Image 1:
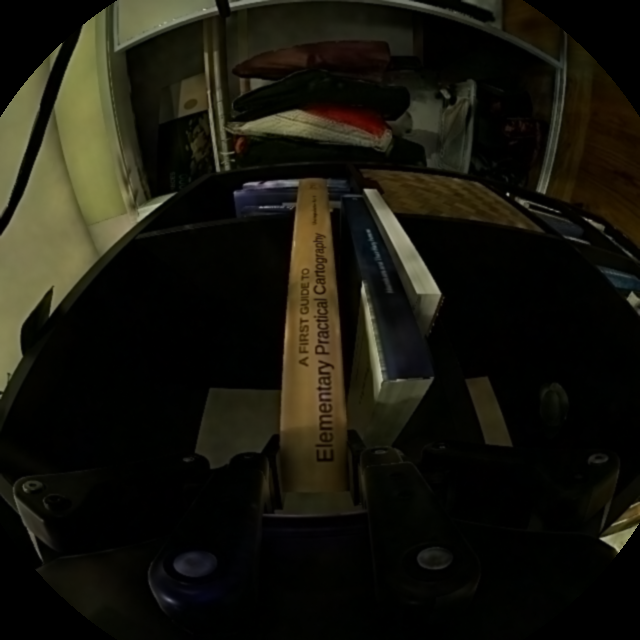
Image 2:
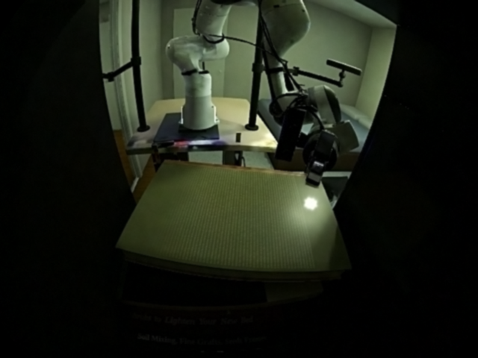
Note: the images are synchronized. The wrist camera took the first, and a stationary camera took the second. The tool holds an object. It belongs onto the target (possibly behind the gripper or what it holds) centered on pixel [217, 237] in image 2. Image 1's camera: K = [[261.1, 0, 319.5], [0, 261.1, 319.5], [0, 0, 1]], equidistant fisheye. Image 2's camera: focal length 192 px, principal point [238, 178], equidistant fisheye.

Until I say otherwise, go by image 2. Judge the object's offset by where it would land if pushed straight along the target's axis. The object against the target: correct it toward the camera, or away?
toward the camera

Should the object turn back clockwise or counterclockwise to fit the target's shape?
counterclockwise

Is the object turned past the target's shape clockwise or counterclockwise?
clockwise

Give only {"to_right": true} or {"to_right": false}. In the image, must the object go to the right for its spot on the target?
{"to_right": false}

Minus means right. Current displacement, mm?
-24.5 mm
